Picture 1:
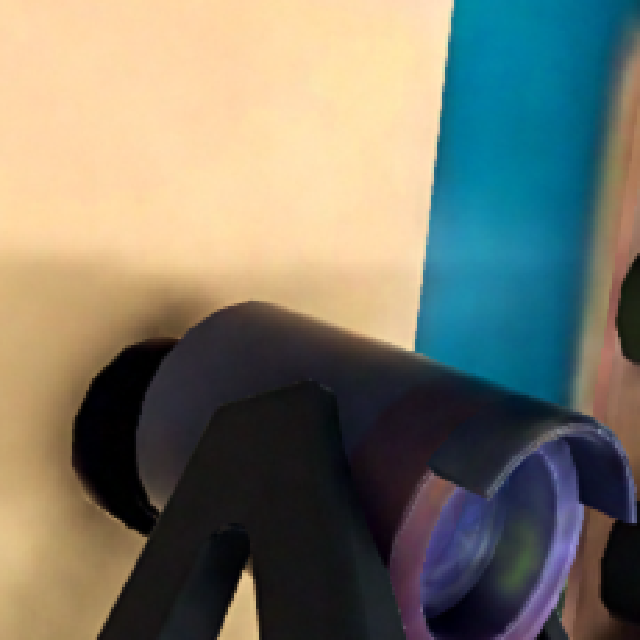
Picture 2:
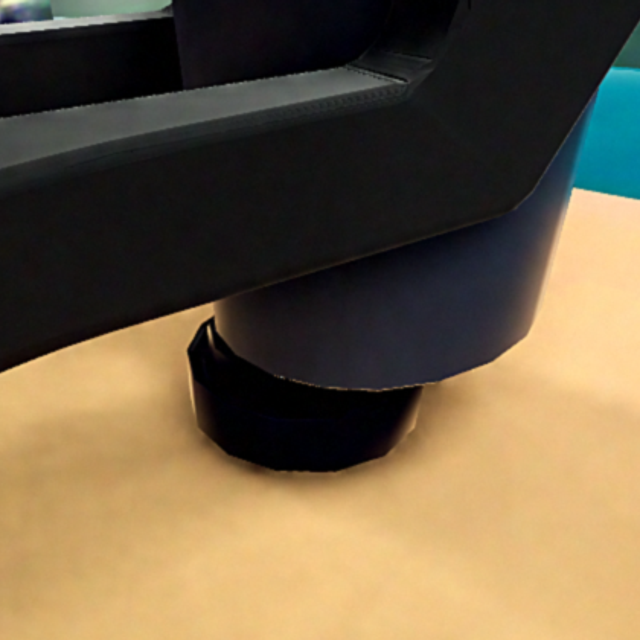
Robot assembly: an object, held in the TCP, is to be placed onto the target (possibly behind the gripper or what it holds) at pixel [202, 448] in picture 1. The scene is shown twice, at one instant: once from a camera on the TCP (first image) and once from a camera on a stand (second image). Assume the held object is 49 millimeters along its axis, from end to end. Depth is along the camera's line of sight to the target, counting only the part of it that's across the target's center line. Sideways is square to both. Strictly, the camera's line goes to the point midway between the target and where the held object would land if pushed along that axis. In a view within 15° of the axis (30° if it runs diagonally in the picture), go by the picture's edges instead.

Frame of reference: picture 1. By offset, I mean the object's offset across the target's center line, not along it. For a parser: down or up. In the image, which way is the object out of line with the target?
up
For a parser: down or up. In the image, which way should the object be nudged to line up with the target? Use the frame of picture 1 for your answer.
down
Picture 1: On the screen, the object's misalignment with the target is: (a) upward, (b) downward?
(a) upward
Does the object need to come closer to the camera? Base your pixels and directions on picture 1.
Yes.
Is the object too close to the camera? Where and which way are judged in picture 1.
No.
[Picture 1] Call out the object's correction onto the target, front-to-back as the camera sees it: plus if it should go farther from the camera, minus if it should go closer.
-2 mm
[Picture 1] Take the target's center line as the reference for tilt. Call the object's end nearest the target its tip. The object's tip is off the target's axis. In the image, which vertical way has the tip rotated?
Up
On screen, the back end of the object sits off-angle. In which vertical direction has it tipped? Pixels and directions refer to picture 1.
Down
